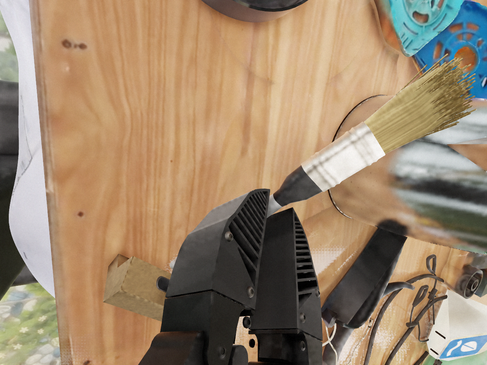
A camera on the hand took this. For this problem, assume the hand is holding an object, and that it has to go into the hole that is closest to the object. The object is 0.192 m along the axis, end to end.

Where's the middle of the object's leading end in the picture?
[175, 266]
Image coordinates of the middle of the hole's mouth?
[166, 285]
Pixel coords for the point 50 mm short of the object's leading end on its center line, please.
[223, 235]
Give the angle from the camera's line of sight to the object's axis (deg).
43°
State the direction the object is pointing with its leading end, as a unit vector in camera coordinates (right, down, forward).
[-0.74, 0.54, 0.39]
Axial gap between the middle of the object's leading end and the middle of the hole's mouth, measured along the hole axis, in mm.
16.0 mm
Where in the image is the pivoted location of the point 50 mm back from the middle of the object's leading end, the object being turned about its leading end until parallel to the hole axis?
[223, 234]
